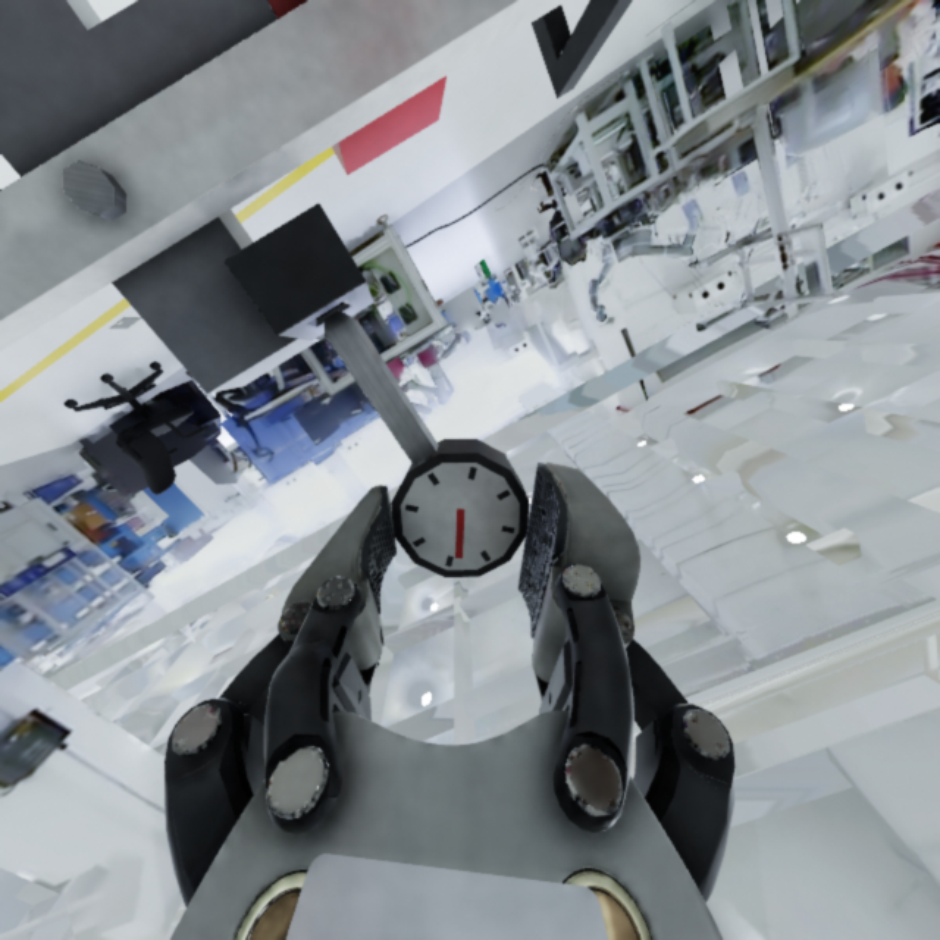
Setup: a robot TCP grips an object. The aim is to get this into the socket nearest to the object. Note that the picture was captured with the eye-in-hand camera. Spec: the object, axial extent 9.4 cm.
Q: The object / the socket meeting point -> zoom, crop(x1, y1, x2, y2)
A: crop(270, 250, 430, 410)
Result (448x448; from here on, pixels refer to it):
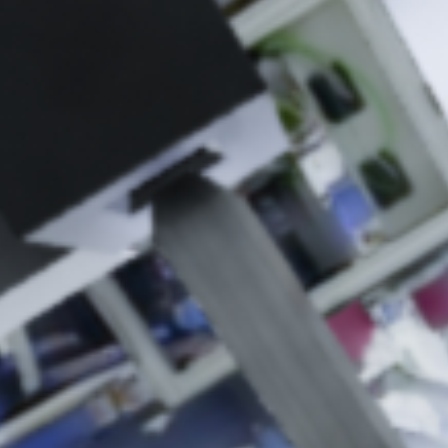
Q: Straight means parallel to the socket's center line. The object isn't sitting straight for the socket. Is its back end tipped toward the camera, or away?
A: Toward
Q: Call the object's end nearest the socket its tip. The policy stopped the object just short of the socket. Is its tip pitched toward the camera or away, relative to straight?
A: Its tip is pitched away from the camera.
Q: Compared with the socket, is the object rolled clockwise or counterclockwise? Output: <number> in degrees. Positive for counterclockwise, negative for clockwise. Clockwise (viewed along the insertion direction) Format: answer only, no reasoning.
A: 9
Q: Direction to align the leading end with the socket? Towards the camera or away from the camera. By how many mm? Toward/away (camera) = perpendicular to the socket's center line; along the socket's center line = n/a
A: Can't tell exactly from this view: somewhere between 2 mm towards and 9 mm away. I'd look again from closer, or from another side.
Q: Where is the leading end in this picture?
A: (177, 184)
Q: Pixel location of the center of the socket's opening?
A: (169, 180)
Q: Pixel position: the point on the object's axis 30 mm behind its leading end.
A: (340, 429)
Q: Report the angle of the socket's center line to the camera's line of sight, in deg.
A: 81 degrees
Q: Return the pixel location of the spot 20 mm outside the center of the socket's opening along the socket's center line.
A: (277, 344)
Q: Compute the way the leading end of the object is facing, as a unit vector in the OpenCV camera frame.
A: [-0.52, -0.81, -0.26]
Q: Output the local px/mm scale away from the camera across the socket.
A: 1.6
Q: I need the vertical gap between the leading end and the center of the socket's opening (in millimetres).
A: 1 mm
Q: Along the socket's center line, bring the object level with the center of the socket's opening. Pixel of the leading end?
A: (169, 172)
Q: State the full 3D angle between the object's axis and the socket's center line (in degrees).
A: 6 degrees
